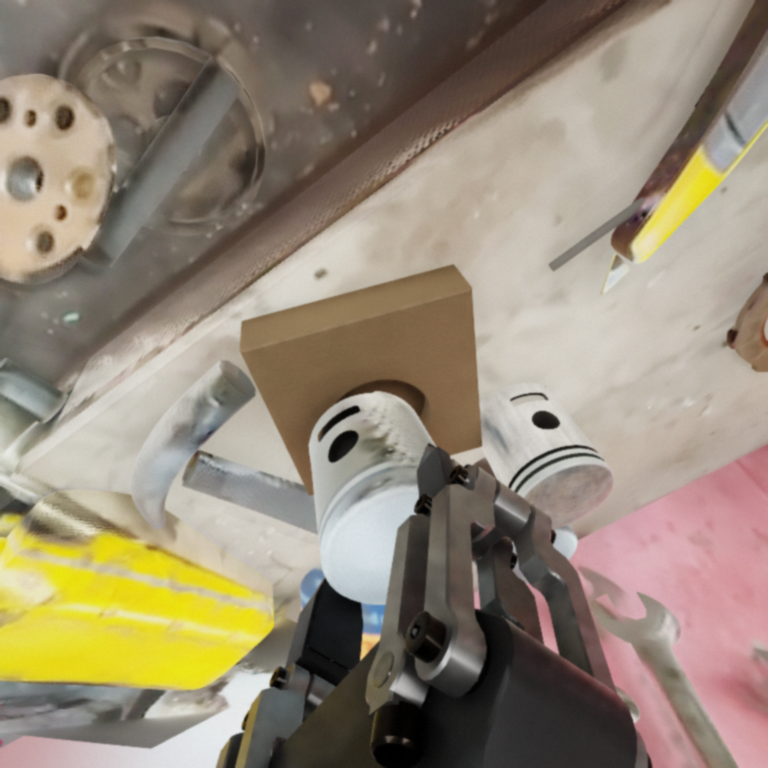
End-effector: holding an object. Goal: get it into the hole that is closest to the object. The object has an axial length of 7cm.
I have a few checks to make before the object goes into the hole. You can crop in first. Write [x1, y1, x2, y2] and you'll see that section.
[170, 300, 520, 650]
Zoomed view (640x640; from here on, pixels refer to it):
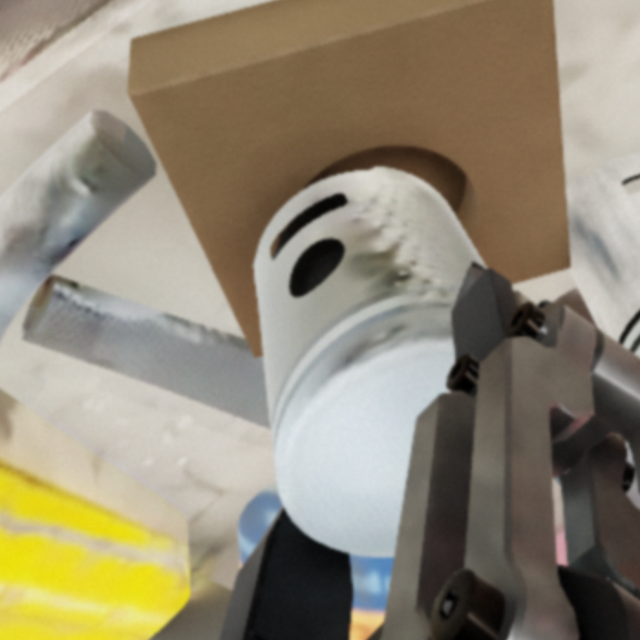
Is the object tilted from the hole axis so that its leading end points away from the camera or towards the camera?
away
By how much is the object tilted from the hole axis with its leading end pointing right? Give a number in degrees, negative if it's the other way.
-3
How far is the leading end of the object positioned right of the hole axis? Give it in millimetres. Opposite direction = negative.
-9
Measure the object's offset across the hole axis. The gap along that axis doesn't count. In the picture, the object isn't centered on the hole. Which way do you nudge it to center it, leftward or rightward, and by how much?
Rightward, 9 mm
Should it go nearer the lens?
No
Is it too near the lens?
Yes
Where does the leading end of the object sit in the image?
(361, 261)
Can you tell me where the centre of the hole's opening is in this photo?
(385, 224)
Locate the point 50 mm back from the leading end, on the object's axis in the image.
(404, 390)
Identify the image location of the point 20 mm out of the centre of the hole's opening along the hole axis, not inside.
(399, 273)
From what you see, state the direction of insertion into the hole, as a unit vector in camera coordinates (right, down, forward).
[-0.20, -0.61, 0.77]
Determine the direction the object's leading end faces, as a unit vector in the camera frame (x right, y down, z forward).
[-0.21, -0.44, 0.87]
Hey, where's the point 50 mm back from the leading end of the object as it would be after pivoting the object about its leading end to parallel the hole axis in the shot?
(400, 423)
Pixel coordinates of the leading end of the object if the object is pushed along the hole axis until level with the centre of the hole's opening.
(347, 206)
